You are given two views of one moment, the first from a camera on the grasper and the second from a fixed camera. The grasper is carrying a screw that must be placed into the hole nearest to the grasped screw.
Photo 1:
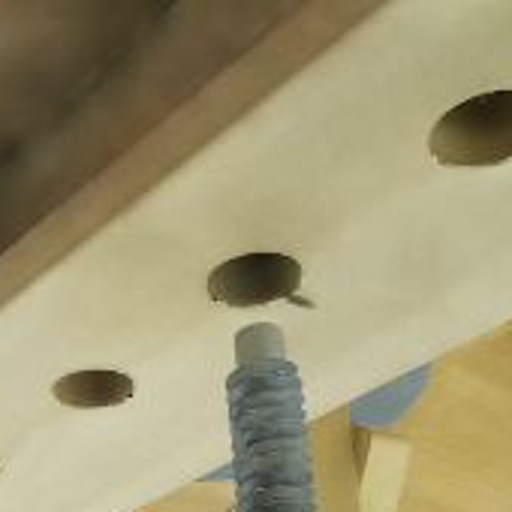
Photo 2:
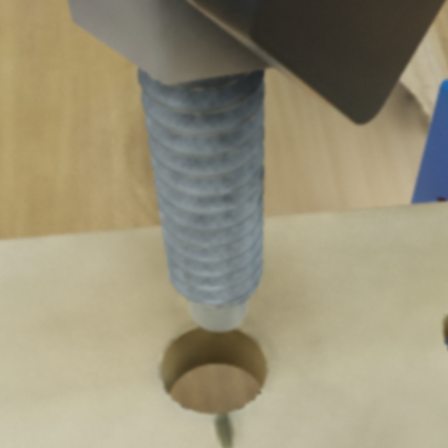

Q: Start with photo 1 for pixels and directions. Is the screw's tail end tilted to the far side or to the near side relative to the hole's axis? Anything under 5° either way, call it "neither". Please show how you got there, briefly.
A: If it were straight, the screw would be seen about 60° from end-on
It's seen about 61° from end-on
Its tail end leans 61 - 60 = 1° to the far side, so its leading end points to the near side
Answer: neither

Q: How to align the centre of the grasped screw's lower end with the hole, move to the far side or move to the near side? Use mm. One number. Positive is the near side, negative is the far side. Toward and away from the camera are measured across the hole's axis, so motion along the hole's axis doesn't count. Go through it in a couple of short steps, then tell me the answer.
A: Photo 1: leading end at (258, 333), hole at (254, 281)
Photo 2: leading end at (219, 310), hole at (214, 367)
Let g be the gap along the axis, d the offset away from photo 1's camera, and s the offset to the right in photo 1
s ≈ -0.2 mm
In photo 1 it looks 7.4 mm out along the axis: 0.85 g + 0.53 d = 7.4
In photo 2 it looks 7.1 mm out along the axis: 0.54 g - 0.67 d - 0.5 s = 7.1
Solving: g = 10.1 mm, d = -2.3 mm
Answer: -2.3
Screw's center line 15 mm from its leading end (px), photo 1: (268, 426)
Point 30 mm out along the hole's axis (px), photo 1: (273, 463)
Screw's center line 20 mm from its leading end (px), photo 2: (210, 196)
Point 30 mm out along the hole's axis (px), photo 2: (202, 209)
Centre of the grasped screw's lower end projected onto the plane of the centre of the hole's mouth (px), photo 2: (221, 355)
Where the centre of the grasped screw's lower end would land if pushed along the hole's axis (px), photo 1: (252, 273)
